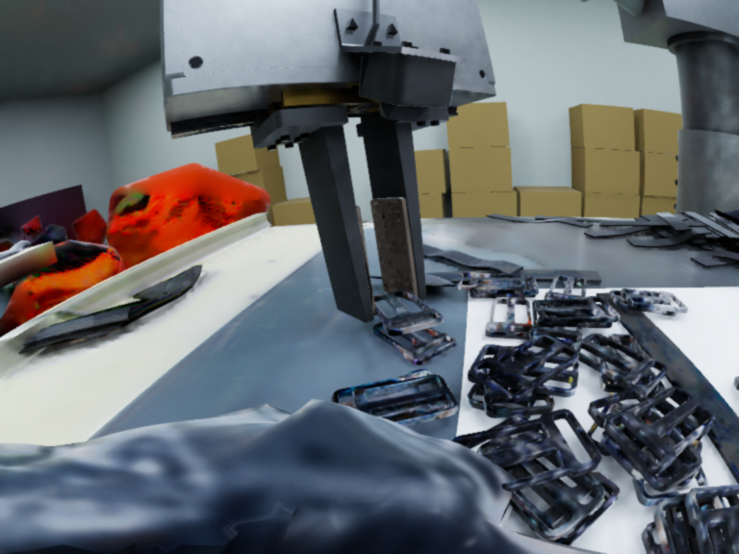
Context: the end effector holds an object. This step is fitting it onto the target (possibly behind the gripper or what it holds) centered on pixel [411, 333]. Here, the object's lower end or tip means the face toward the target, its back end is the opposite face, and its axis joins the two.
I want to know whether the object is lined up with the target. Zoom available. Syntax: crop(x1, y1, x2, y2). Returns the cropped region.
crop(270, 220, 480, 430)
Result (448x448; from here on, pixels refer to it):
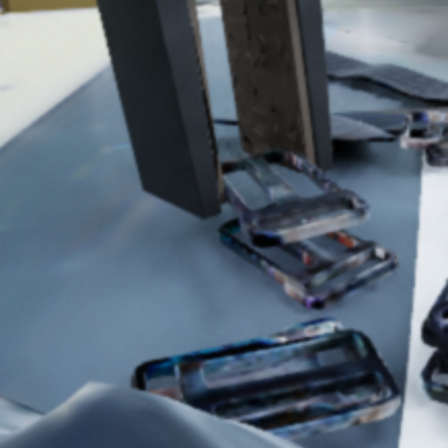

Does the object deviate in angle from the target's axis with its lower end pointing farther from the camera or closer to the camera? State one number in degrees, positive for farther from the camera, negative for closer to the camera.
-1

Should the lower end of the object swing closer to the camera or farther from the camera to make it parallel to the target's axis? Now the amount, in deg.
farther, 1°

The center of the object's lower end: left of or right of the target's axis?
left

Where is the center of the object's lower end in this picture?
(280, 196)

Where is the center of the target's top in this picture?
(300, 242)

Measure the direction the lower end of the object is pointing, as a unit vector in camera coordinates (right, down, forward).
[0.12, 0.94, 0.32]

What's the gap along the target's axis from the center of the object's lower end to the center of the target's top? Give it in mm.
10.4 mm

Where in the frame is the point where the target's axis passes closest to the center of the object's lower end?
(297, 195)
